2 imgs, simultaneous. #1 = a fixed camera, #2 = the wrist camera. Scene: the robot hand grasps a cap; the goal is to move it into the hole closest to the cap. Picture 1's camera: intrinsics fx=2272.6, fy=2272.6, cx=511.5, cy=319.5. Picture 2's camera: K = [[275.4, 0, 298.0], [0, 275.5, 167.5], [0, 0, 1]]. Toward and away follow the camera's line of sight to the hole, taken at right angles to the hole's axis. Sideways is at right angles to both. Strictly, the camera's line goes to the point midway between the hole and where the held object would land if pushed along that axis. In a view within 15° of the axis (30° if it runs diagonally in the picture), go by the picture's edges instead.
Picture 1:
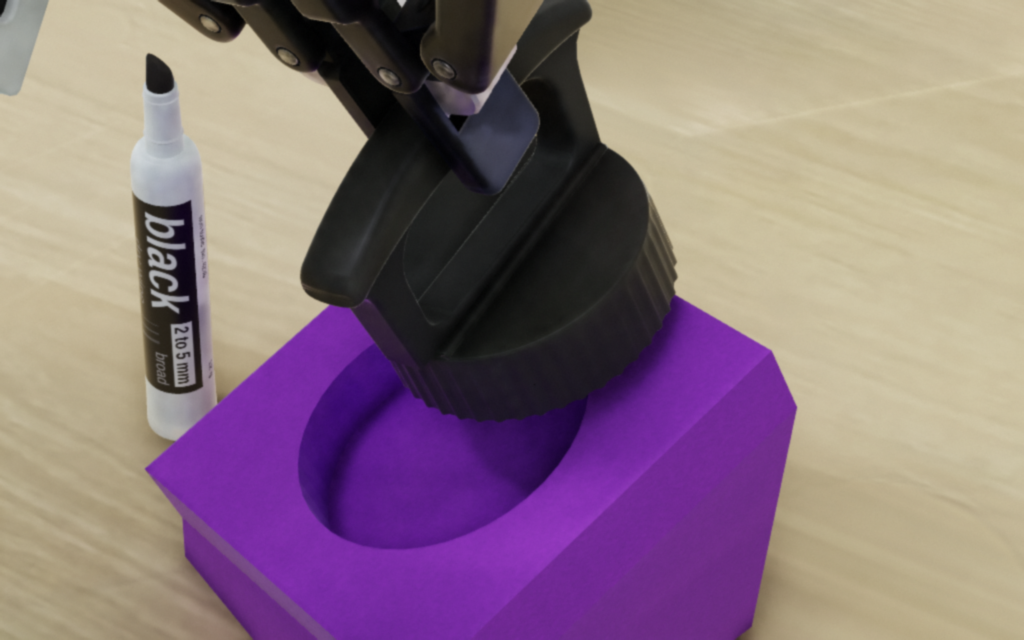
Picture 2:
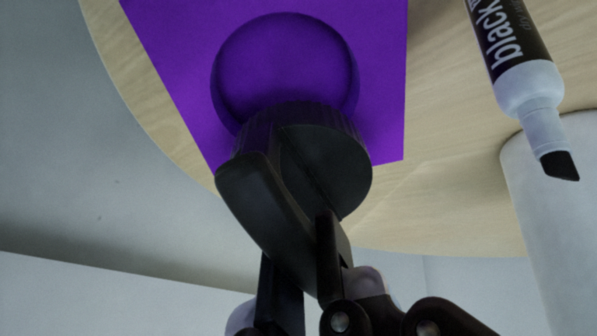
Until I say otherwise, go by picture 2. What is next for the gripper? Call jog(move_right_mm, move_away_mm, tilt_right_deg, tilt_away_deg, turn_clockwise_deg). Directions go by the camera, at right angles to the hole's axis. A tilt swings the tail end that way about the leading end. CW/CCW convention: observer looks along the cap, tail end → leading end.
jog(-2.3, -32.2, 1, -1, 0)
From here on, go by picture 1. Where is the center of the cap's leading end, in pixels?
[532, 304]
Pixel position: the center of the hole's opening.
[440, 421]
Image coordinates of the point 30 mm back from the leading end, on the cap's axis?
[486, 214]
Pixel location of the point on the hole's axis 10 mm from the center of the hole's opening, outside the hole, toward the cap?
[423, 393]
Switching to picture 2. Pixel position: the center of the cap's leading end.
[298, 159]
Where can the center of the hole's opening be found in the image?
[286, 95]
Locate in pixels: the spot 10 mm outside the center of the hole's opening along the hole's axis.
[287, 104]
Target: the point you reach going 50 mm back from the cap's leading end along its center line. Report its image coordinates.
[304, 238]
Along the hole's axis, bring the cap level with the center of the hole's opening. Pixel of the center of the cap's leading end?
[297, 149]
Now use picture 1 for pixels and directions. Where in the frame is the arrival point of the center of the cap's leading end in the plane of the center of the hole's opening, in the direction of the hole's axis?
[546, 331]
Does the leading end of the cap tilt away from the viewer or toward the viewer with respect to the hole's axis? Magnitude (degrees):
Away, 1.2°
